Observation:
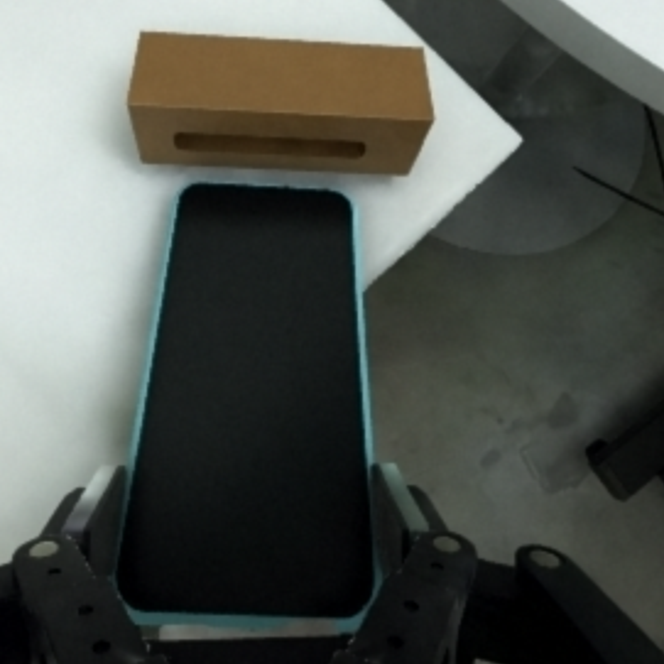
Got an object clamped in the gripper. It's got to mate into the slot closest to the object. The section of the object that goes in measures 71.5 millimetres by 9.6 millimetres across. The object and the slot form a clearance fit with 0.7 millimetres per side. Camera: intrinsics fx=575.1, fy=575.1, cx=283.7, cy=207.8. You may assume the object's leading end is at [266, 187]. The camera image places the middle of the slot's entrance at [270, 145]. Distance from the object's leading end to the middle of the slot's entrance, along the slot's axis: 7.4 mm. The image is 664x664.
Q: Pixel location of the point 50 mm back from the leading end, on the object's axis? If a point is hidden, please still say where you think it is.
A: [260, 300]
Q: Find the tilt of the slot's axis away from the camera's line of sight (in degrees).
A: 53.0°
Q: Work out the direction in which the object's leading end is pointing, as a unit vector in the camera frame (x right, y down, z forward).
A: [0.02, -0.81, 0.59]
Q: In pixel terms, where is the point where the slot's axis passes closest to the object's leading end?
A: [270, 161]
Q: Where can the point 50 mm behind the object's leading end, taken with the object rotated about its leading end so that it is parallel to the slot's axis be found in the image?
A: [263, 306]
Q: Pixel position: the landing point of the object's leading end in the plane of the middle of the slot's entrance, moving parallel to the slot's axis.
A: [266, 172]
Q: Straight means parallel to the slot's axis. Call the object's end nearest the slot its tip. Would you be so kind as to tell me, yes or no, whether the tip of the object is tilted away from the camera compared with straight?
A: Yes
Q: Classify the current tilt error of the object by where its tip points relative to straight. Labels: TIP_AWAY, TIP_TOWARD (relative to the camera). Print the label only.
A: TIP_AWAY
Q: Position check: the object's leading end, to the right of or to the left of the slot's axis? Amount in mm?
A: left, 1 mm
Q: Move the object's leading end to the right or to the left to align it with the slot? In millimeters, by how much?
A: right, 1 mm
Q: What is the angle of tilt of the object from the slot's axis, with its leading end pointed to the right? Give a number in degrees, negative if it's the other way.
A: 1.0
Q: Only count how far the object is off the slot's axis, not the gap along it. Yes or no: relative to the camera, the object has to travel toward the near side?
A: Yes
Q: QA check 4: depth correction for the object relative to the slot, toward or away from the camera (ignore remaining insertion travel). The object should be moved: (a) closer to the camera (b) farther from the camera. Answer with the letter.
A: a
